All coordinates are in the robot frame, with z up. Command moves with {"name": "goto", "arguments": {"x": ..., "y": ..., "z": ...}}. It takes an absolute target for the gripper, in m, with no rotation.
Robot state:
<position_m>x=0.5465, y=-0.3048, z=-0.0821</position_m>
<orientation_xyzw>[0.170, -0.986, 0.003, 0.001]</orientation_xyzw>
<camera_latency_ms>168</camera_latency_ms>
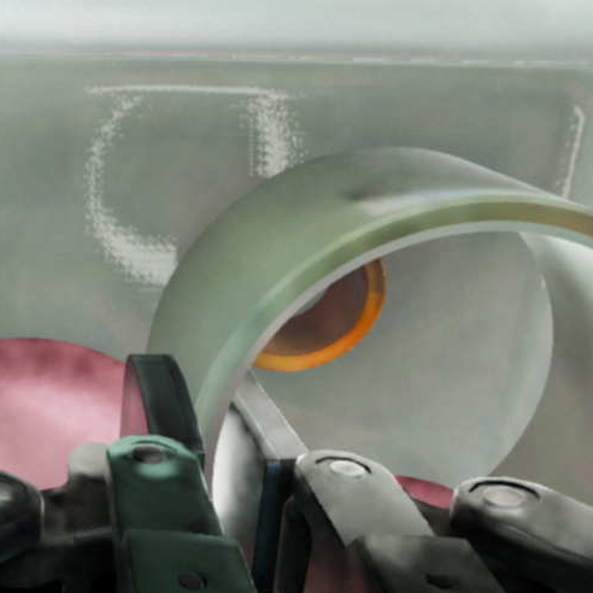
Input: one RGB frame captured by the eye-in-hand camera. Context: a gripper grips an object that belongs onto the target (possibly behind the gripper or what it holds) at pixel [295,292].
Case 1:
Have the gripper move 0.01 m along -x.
{"name": "goto", "arguments": {"x": 0.5365, "y": -0.3048, "z": -0.0821}}
